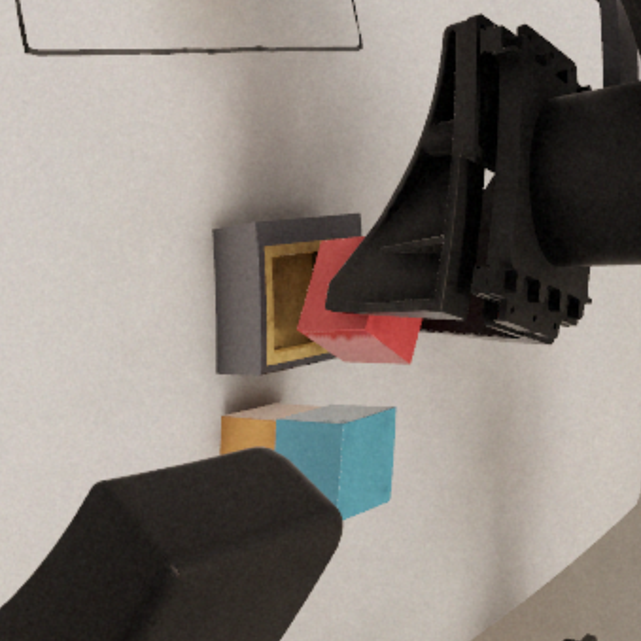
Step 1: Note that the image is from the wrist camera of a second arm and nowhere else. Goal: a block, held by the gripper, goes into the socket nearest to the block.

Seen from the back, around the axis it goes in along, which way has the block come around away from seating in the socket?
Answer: Clockwise

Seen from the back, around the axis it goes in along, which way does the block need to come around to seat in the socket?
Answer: Counterclockwise

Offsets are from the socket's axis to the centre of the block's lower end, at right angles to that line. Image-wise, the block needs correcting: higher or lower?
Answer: Higher
